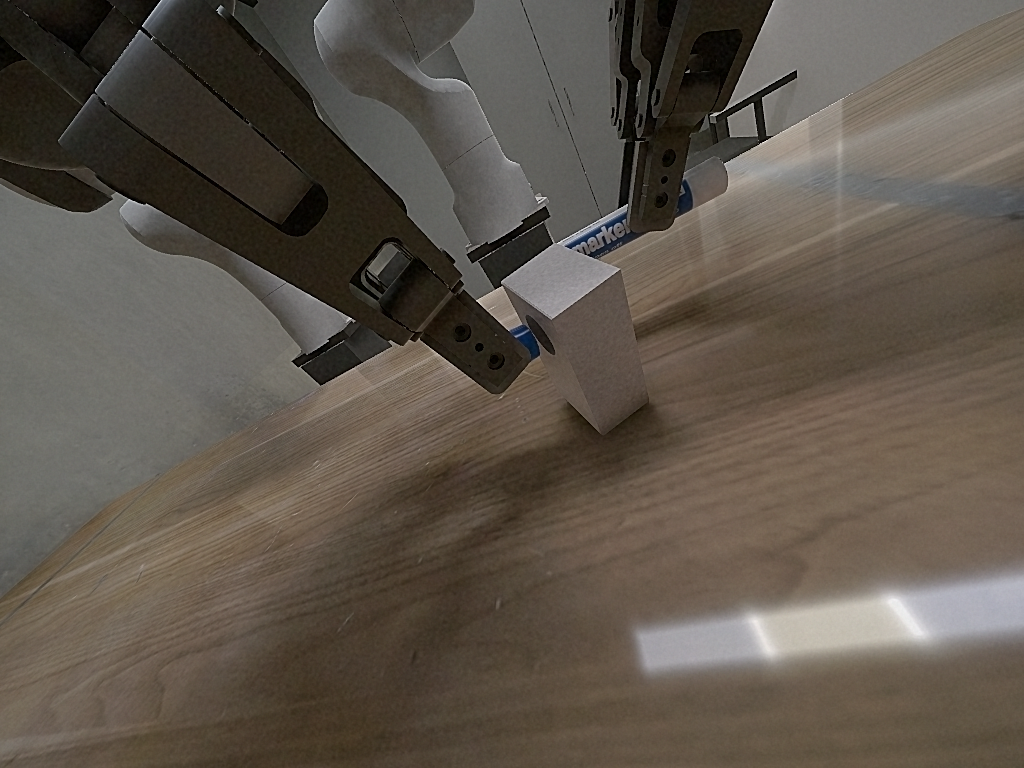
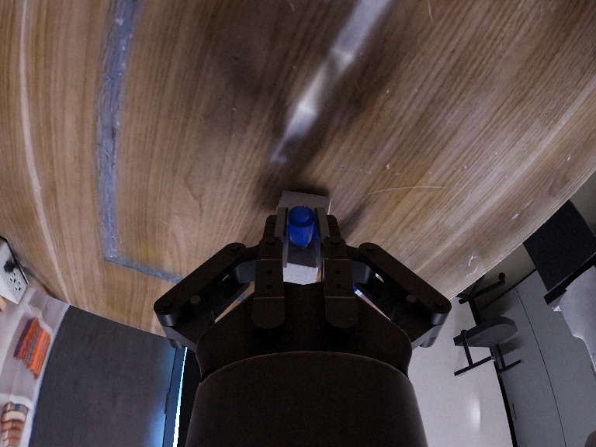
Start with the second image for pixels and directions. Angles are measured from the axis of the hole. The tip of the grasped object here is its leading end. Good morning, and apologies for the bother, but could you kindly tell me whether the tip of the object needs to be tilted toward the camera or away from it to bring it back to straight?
Toward
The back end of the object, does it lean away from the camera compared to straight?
No
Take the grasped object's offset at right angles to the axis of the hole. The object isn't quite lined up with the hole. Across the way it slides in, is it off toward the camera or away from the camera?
away
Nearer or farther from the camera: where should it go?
nearer
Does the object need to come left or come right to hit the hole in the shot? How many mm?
Left, 5.0 mm
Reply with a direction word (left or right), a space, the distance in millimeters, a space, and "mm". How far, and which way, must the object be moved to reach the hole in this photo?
left 5.0 mm
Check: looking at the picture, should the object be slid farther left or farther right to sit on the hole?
Farther left
